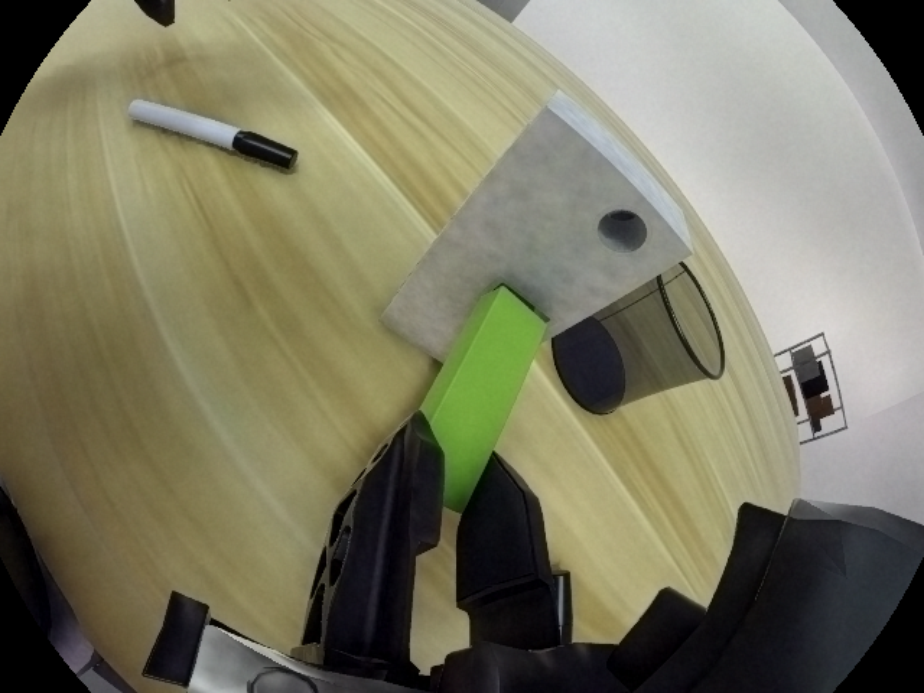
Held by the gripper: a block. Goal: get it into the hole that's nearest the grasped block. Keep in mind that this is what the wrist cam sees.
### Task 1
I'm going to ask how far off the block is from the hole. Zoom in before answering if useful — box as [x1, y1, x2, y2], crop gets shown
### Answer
[380, 170, 660, 450]
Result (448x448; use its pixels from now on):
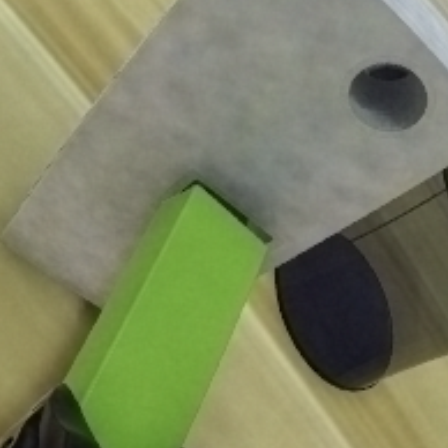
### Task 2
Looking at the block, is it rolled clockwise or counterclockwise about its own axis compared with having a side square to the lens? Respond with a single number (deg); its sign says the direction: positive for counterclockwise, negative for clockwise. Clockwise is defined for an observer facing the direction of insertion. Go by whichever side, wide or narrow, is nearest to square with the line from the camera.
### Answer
-27
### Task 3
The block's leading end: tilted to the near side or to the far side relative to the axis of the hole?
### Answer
near side
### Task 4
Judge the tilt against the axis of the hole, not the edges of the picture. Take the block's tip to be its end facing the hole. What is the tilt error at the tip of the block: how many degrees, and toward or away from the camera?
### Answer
10° toward the camera
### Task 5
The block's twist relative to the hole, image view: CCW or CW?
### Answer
CW
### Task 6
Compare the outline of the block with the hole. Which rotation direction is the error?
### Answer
Clockwise
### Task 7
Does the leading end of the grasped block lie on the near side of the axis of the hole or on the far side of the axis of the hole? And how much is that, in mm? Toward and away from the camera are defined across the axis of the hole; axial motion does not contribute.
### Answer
4.7 mm to the near side
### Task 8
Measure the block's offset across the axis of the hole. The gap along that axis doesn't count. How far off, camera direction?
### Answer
4.7 mm too close to the camera.
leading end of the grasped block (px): (215, 223)
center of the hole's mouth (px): (217, 223)
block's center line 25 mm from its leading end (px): (172, 312)
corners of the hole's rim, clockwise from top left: (161, 209), (196, 178), (274, 238), (235, 263)
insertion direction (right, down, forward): [0.34, -0.76, 0.56]
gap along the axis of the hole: 4.5 mm
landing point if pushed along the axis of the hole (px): (220, 210)
